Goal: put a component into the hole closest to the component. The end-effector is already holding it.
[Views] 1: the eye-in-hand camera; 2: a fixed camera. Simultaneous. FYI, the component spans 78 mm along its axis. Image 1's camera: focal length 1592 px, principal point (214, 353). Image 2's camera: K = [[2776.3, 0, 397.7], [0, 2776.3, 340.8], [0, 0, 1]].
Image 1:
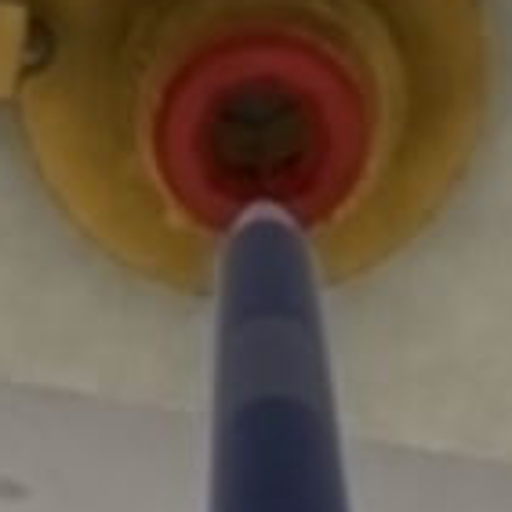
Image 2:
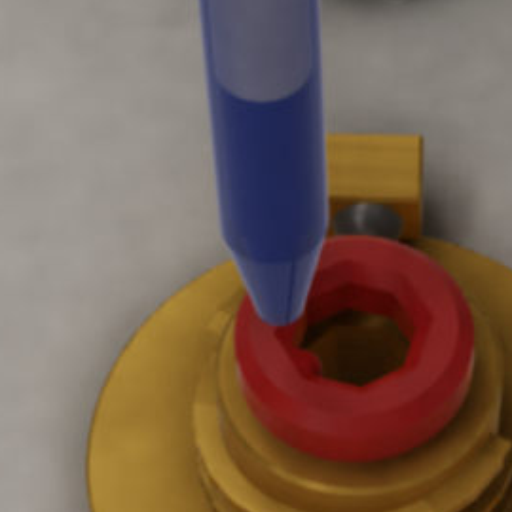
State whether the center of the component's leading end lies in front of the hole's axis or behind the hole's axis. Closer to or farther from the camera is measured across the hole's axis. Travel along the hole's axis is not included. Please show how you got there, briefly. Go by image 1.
Image 1: leading end at (263, 220), hole at (262, 142)
Image 2: leading end at (279, 308), hole at (353, 325)
Let g be the gap along the axis, d the offset away from image 1's camera, and s the offset to the right in image 1
s ≈ -0.8 mm
In image 1 it looks 6.2 mm out along the axis: 0.29 g + 0.96 d + 0.01 s = 6.2
In image 2 it looks 1.4 mm out along the axis: 0.54 g - 0.24 d - 0.81 s = 1.4
Solving: g = 3.8 mm, d = 5.3 mm
Final answer: behind
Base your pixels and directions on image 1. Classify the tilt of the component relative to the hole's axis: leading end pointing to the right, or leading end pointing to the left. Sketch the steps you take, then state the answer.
Leading end at (263, 220)
30 mm back along its center line: (271, 374)
If it were straight, that would be at (284, 374)
The difference has a component of 12.7 px to the left
At about 15.68 px/mm, that's 12.7 / 15.68 = 0.8 mm
Its tail end leans asin(0.8 / 30) = 2° that way, so its leading end points to the right
Final answer: right
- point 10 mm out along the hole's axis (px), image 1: (267, 180)
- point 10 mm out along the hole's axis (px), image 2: (351, 249)
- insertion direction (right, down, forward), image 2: [0.00, 0.54, 0.84]
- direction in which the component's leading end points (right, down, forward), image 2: [0.00, 0.56, 0.83]
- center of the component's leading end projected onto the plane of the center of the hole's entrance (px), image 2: (281, 335)
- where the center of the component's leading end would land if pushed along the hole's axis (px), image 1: (261, 205)
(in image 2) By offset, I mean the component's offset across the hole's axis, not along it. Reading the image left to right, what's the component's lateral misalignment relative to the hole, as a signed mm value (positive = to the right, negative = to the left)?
-5.4 mm
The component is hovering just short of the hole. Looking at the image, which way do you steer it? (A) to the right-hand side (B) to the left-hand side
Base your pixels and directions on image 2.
A
